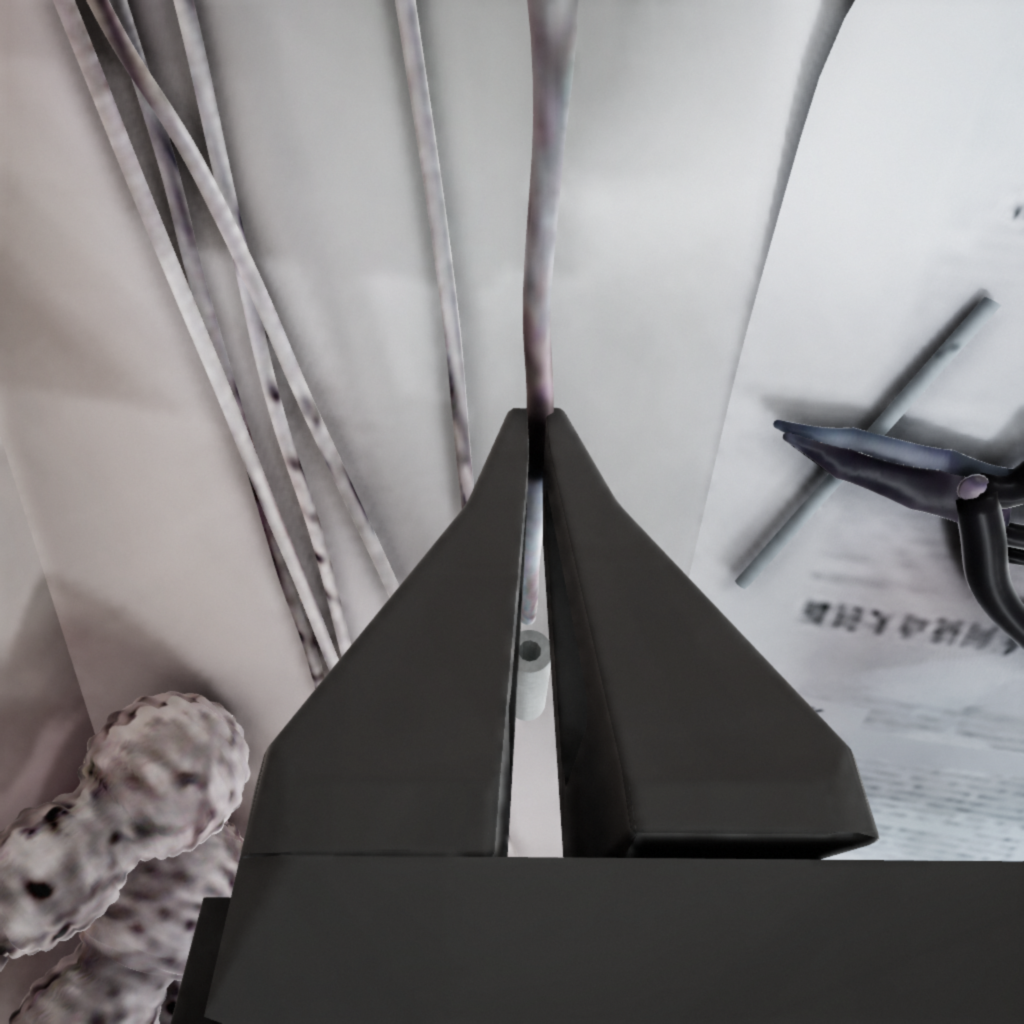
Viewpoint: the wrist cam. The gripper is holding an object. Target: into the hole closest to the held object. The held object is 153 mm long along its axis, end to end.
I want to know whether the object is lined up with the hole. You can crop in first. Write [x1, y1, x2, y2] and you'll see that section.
[450, 560, 590, 700]
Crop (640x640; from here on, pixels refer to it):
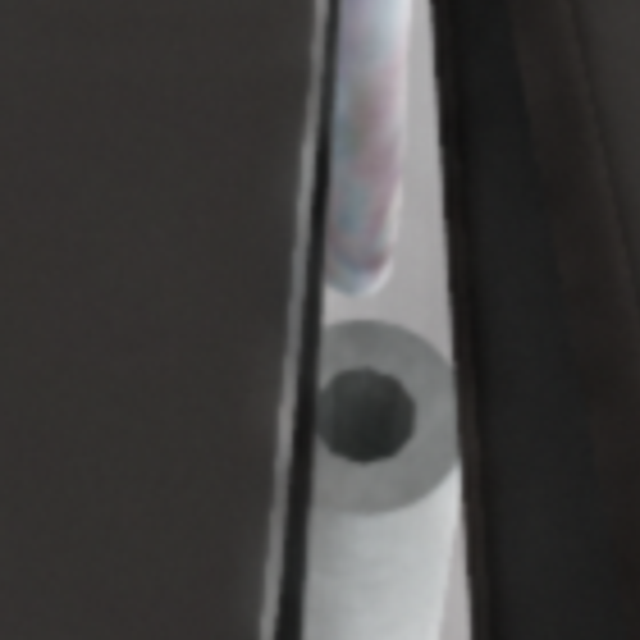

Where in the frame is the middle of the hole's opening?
(364, 415)

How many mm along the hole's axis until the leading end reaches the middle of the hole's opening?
2 mm

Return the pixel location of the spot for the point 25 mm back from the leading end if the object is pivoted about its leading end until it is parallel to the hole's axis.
(365, 67)

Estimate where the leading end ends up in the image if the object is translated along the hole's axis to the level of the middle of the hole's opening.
(354, 278)

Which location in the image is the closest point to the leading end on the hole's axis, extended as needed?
(365, 401)

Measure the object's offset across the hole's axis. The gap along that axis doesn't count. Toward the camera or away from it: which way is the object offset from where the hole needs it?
Away

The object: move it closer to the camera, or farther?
Closer

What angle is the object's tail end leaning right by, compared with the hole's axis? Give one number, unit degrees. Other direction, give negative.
-1

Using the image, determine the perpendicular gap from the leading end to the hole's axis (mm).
9 mm
